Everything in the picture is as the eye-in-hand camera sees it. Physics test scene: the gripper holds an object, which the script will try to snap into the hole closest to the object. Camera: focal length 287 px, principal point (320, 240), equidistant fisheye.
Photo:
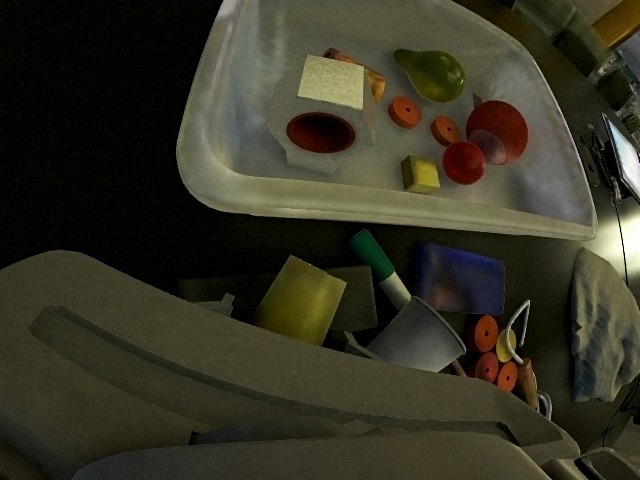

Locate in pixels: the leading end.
(318, 268)
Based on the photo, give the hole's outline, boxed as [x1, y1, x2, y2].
[290, 115, 350, 151]
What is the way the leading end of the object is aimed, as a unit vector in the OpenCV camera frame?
[0.45, -0.89, 0.08]
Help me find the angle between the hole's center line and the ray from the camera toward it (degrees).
54°
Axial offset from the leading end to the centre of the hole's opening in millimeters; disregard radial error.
86.5 mm
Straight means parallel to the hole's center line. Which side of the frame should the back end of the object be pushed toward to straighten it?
Right
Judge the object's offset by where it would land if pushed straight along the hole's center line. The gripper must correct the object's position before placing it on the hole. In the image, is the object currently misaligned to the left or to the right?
To the right
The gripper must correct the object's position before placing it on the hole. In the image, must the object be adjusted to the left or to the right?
To the left
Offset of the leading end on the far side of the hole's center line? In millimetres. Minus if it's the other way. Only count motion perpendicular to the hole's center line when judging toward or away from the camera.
-6.7
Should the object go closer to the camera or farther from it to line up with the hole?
Farther
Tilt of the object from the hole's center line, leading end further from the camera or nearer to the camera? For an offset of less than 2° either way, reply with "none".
nearer
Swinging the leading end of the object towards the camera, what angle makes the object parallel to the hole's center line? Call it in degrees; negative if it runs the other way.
-11
